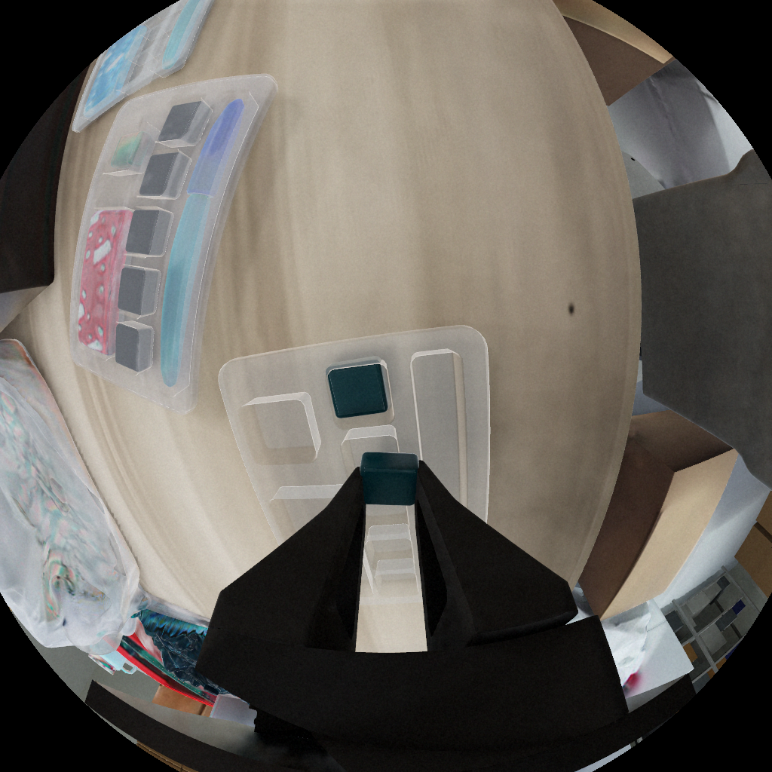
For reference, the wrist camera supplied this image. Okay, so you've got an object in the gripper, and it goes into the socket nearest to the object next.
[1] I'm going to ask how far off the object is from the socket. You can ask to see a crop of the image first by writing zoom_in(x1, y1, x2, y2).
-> zoom_in(320, 380, 470, 530)
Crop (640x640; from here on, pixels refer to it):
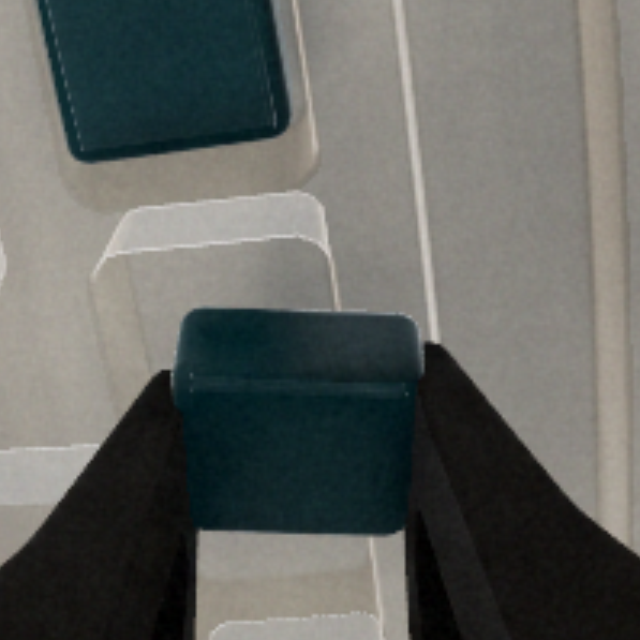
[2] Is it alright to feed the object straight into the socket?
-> Not yet. Tilt the object's back end 10 degrees nearer to the camera, pivoting on its leading end. Twist it 9 degrees anticlockwise, as seen from its back end. Shift the object 6.9 mm to the left. Then push it straight in.
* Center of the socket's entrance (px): (224, 357)
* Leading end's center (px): (298, 386)
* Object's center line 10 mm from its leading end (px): (295, 467)
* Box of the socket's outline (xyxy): [81, 233, 359, 466]
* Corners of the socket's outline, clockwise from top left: (81, 258), (330, 233), (359, 447), (129, 466)
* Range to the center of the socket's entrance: 11.9 cm
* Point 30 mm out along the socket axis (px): (193, 574)
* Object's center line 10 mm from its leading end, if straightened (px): (295, 452)
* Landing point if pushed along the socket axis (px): (299, 365)
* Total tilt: 10 degrees
